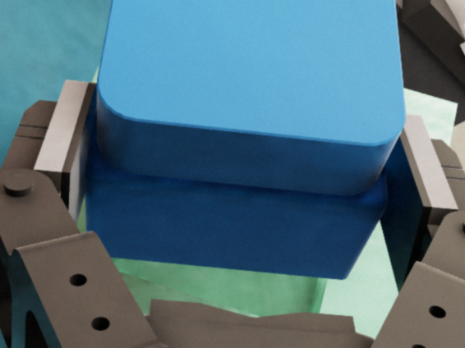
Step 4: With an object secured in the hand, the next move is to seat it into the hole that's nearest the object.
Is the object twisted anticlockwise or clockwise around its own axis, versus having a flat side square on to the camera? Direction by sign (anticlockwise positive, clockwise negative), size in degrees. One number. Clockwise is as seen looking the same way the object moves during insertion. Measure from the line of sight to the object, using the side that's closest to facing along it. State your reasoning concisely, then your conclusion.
Across its leading end, its midline runs from [104, 141] to [344, 166]
Square to the camera, that would run from [107, 127] to [344, 180]
So it's rolled about 7° anticlockwise
Final answer: 7
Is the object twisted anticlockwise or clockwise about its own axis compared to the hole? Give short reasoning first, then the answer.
Across its leading end, its midline runs from [104, 141] to [344, 166]
Matched to the hole, that would run from [111, 118] to [342, 189]
So it's rolled about 13° anticlockwise
Final answer: anticlockwise
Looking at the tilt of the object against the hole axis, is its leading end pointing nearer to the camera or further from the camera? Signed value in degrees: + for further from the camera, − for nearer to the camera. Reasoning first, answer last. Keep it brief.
If it were straight, the object would be seen about 20° from end-on
It's seen about 31° from end-on
Its back end leans 31 - 20 = 11° further from the camera, so its leading end points nearer to the camera
Final answer: -11
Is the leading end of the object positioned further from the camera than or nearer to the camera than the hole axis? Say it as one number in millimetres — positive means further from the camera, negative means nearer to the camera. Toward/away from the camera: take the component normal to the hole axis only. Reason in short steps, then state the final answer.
Leading end at [225, 153], hole at [231, 183]
Gap along the axis ≈ 23.1 mm
Pushed straight in, it lands at [222, 180]
Its miss has a component of 2.0 px further from the camera
Scale that way ≈ 3.29 px/mm
Offset = 2.0 / 3.29 = 0.6 mm
Final answer: 0.6
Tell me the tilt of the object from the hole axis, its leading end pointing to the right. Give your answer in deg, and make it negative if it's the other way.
-3
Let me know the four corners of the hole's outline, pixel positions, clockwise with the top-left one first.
[160, 54], [367, 115], [314, 334], [81, 259]
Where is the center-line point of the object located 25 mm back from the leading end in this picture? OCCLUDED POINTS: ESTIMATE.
[237, 101]
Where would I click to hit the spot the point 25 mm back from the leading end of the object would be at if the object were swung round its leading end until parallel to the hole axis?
[230, 119]
